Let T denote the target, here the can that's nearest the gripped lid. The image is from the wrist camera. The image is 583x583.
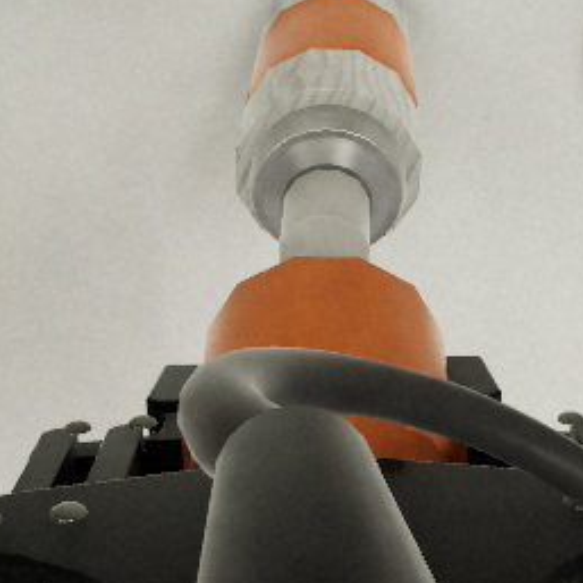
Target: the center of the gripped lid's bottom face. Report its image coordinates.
(324, 352)

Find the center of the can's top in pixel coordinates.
(324, 254)

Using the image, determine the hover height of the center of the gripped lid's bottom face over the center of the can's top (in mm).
26.6

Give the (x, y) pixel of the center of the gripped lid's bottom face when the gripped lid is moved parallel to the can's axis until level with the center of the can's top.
(327, 271)

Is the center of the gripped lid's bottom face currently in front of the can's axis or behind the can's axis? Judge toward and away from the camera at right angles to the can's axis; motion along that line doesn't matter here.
behind

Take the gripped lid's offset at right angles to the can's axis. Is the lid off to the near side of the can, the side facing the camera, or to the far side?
far

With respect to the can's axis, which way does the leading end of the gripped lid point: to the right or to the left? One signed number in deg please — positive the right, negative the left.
-1.3

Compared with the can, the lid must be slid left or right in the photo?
Left
